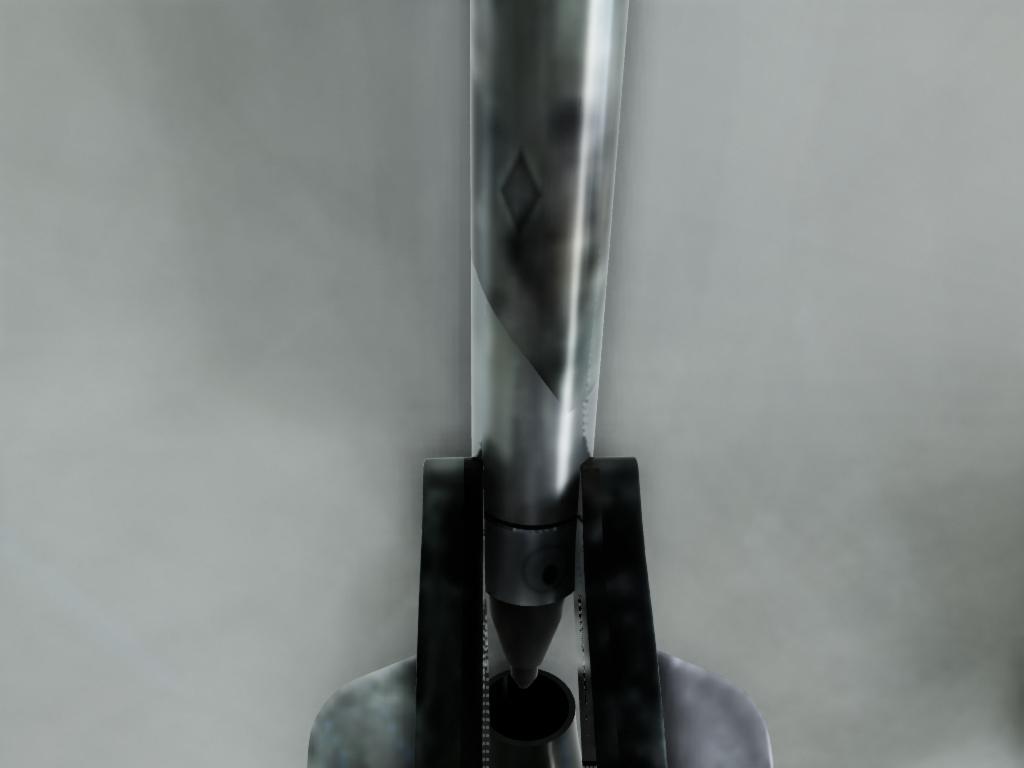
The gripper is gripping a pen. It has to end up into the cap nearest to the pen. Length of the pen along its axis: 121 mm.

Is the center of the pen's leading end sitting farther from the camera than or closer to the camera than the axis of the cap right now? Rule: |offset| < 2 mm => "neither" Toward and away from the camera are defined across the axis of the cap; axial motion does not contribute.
closer
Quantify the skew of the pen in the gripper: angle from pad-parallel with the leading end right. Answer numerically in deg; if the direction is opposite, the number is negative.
-1.3
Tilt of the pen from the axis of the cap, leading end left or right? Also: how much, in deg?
1.0° left
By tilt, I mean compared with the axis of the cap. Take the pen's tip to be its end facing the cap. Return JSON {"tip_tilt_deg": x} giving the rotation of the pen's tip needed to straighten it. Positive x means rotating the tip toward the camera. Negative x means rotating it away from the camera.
{"tip_tilt_deg": 1.8}
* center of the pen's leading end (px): (523,685)
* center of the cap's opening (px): (525,705)
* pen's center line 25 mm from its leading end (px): (528,558)
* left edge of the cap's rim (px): (482,704)
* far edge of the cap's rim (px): (526,672)
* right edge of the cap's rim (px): (569,706)
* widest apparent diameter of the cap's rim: 87 px
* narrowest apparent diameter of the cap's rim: 68 px
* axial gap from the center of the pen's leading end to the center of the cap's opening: 7 mm
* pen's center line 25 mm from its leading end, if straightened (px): (525,555)
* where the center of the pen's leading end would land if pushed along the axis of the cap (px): (523,718)
